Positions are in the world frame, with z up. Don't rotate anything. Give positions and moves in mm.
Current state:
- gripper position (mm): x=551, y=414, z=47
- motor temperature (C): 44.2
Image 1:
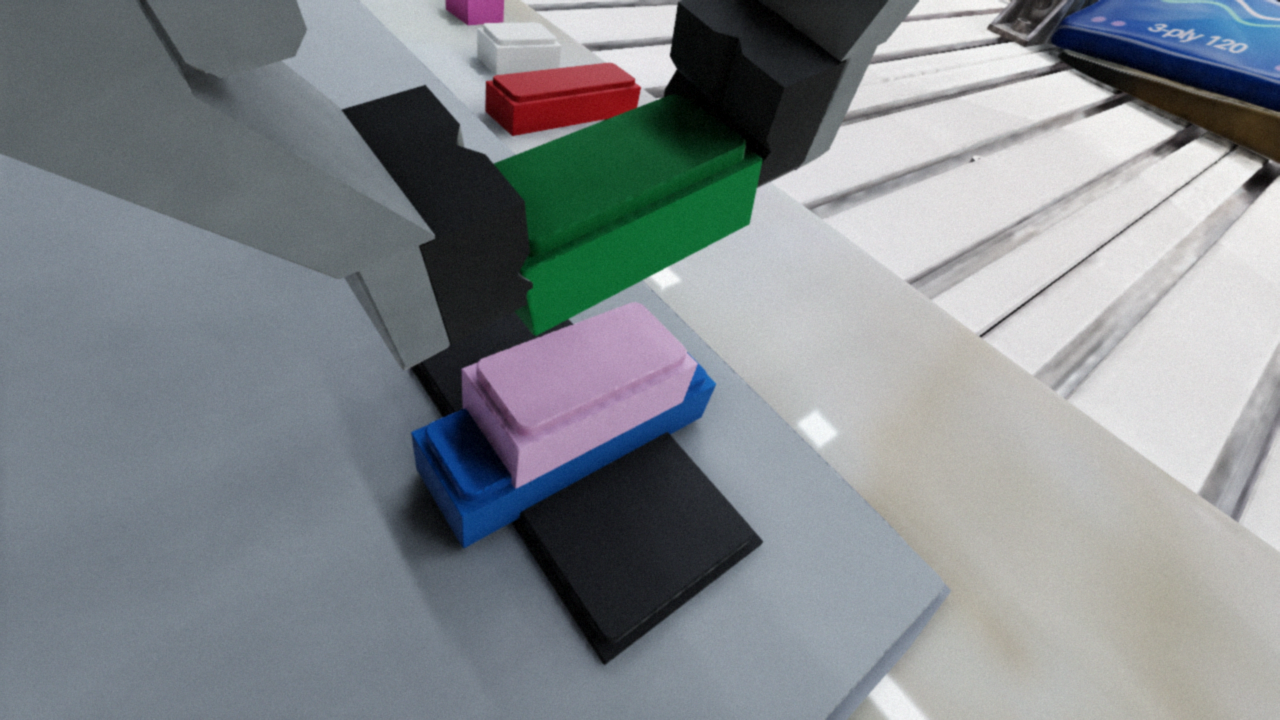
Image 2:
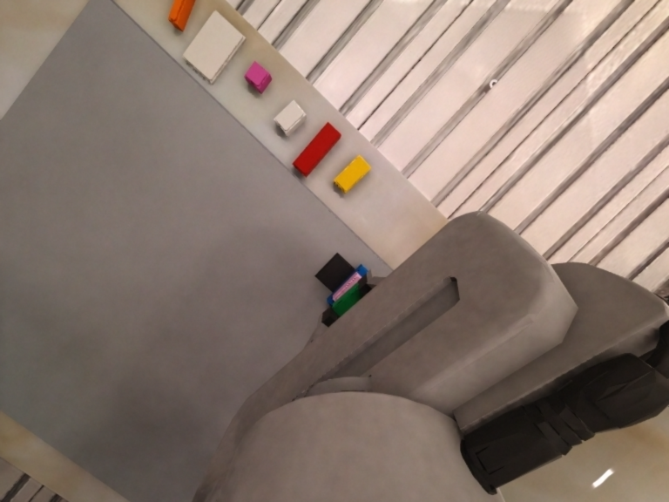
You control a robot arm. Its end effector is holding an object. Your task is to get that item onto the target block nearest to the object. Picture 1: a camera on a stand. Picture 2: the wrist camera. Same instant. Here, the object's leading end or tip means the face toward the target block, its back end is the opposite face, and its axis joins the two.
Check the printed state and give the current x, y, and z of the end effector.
x=551, y=414, z=47
